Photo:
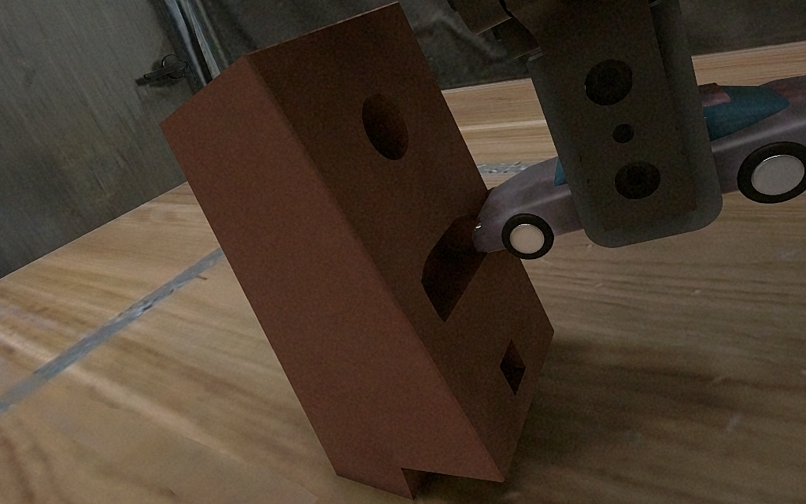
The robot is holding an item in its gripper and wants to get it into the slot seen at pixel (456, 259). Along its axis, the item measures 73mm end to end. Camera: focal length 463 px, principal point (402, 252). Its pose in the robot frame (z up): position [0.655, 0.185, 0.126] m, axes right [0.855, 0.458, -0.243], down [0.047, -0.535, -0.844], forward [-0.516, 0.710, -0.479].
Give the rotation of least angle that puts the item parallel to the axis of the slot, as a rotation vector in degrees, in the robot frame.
[2, -2, -9]
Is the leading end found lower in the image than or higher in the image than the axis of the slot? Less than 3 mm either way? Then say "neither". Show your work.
Leading end at (478, 221), slot at (456, 259)
Gap along the axis ≈ 1.7 mm
Pushed straight in, it lands at (472, 223)
Its miss has a component of 31.4 px up in the image
Scale that way ≈ 4.09 px/mm
Offset = 31.4 / 4.09 = 7.7 mm
Answer: higher
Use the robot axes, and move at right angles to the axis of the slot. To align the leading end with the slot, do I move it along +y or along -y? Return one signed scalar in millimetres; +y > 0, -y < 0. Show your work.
Move down in the image ≈ 7.7 mm, along [0.24, -0.42, -0.87]
Move farther from the camera ≈ -11.2 mm, along [0.11, 0.91, -0.41]
y: 7.7 × -0.42 + -11.2 × 0.91 = -13.4 mm
Answer: -13.4
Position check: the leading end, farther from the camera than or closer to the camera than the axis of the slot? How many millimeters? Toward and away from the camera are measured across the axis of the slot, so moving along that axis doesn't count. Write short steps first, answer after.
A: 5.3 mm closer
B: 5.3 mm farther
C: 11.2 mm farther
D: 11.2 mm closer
Leading end at (478, 221), slot at (456, 259)
Gap along the axis ≈ 1.7 mm
Pushed straight in, it lands at (472, 223)
Its miss has a component of 23.8 px farther from the camera
Scale that way ≈ 2.13 px/mm
Offset = 23.8 / 2.13 = 11.2 mm
Answer: C
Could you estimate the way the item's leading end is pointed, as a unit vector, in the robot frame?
[-0.96, -0.16, -0.24]
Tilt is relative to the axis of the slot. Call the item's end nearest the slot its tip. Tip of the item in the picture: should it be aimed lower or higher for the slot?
higher
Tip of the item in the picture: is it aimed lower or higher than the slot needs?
lower
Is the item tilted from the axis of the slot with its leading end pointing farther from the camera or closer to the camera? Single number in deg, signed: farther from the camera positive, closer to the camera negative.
-9
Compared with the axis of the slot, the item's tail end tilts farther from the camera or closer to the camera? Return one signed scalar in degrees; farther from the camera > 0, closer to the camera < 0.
9
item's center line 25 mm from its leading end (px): (579, 191)
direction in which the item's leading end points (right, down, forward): [-0.83, 0.24, 0.50]
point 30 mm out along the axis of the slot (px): (584, 232)
